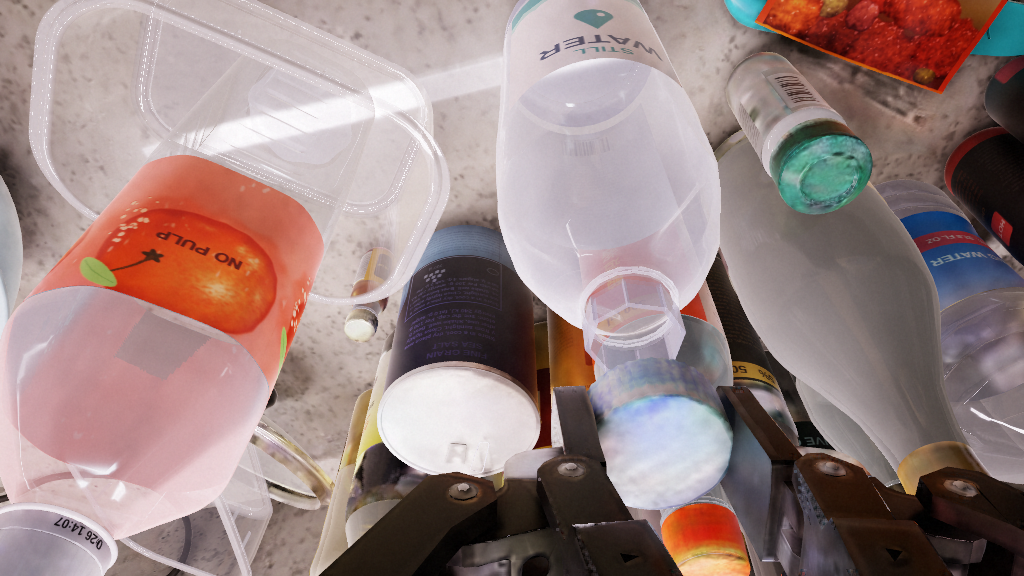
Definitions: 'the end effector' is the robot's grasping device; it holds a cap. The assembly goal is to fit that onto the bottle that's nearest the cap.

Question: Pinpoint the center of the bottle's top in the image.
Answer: (634, 341)
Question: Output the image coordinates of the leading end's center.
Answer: (648, 415)
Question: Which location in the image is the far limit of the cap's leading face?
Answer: (659, 469)
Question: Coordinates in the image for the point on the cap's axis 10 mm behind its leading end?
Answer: (656, 443)
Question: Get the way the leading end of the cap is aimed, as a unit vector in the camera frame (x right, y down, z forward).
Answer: [0.00, -0.46, 0.89]
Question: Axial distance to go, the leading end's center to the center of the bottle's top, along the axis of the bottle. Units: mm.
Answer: 33.1 mm
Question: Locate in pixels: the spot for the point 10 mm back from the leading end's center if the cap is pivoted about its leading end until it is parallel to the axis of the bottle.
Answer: (655, 449)
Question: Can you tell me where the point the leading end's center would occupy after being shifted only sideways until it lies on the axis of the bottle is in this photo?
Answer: (653, 433)
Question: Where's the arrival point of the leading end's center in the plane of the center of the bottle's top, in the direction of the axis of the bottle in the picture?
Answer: (630, 324)
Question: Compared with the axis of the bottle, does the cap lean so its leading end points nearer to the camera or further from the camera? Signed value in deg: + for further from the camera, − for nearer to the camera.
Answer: +10
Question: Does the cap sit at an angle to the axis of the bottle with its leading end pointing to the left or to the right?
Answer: Left
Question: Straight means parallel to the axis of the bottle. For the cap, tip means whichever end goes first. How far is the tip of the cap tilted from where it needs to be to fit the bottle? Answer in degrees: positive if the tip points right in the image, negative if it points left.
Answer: -3°
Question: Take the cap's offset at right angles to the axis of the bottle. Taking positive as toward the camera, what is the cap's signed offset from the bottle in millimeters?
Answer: +6.2 mm
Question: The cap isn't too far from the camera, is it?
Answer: No, it isn't.
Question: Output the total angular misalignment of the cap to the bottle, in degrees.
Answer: 10°
